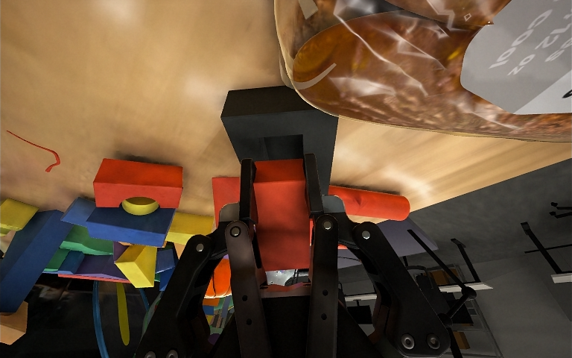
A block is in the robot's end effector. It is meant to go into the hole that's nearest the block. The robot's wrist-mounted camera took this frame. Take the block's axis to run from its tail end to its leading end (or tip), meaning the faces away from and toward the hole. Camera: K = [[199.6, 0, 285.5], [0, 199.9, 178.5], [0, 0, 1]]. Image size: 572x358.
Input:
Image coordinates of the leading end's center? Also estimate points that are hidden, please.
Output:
[281, 201]
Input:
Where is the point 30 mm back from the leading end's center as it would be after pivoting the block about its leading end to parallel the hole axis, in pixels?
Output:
[281, 236]
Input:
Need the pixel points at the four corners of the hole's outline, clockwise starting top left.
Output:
[257, 137], [303, 134], [304, 186], [271, 188]
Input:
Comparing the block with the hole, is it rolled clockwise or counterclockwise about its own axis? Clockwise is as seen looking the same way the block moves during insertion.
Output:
Clockwise
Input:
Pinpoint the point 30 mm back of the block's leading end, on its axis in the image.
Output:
[282, 223]
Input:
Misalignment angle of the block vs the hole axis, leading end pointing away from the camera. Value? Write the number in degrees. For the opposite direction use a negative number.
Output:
28
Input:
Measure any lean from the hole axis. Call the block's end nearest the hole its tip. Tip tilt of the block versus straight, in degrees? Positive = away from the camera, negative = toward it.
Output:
+28°
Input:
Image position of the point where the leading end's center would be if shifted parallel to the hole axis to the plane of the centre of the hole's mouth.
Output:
[282, 165]
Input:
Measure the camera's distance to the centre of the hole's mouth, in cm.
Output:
19.2 cm
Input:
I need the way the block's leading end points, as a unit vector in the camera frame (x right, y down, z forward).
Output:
[-0.05, -0.43, 0.90]
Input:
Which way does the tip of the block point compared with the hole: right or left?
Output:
Left
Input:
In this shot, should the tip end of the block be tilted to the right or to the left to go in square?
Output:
It should be tilted to the right.
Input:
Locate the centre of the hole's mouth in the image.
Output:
[284, 165]
